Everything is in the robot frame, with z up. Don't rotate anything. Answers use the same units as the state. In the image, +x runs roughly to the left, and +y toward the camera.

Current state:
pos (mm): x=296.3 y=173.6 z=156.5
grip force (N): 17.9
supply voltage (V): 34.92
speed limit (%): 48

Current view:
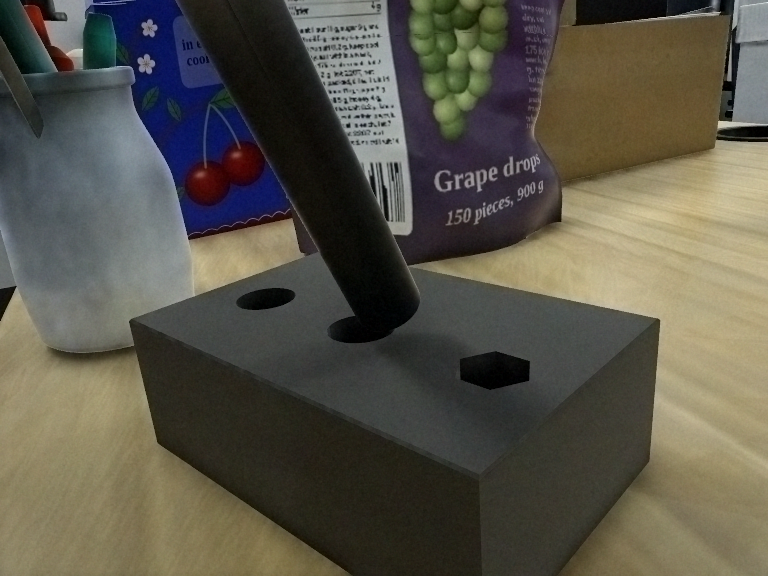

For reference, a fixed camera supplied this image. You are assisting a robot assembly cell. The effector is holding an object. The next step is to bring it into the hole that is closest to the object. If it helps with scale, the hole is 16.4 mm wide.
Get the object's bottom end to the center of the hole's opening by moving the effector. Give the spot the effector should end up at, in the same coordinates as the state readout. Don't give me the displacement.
x=302.7 y=166.0 z=149.1
